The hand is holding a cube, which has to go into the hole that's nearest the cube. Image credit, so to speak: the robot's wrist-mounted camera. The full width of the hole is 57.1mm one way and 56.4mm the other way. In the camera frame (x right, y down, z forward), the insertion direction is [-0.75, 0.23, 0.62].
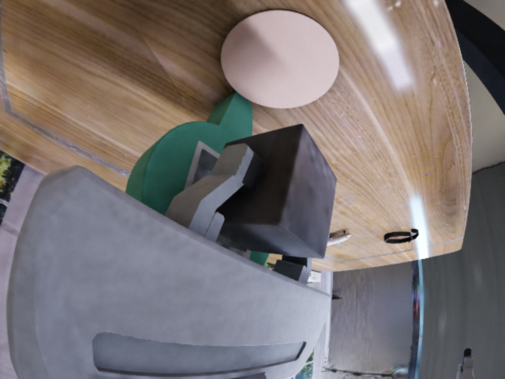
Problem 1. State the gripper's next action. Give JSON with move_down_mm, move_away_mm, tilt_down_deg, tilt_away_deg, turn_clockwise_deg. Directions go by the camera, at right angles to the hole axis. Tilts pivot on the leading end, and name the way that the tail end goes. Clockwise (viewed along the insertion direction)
{"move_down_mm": -0.8, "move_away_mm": 0.5, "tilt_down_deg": -10, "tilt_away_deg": 2, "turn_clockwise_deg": -4}
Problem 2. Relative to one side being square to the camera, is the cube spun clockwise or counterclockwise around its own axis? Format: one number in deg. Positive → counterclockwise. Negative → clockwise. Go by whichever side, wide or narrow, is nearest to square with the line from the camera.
-29.6
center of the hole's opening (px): (224, 201)
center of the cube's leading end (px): (237, 199)
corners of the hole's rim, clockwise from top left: (202, 148), (255, 183), (246, 252), (181, 227)
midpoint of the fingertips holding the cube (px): (279, 185)
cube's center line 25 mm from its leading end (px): (269, 197)
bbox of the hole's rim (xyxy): [181, 148, 255, 252]
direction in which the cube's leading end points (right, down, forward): [-0.77, 0.06, 0.64]
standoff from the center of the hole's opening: 13.2 mm
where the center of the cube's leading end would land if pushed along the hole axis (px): (224, 203)
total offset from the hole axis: 1.0 mm
